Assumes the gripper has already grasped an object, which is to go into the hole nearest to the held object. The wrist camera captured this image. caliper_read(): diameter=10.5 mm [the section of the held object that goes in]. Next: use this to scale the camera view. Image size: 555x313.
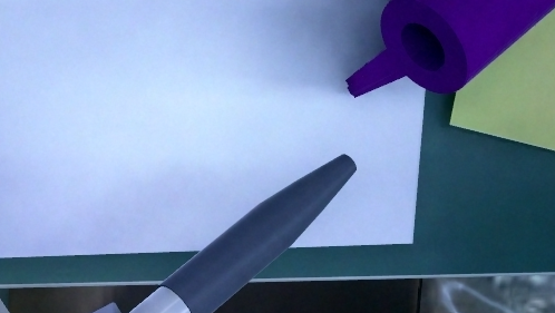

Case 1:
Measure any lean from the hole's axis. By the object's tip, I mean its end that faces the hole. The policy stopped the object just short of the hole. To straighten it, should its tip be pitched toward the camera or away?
Its tip should be pitched toward the camera.
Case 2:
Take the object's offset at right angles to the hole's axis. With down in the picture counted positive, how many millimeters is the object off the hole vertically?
8.5 mm
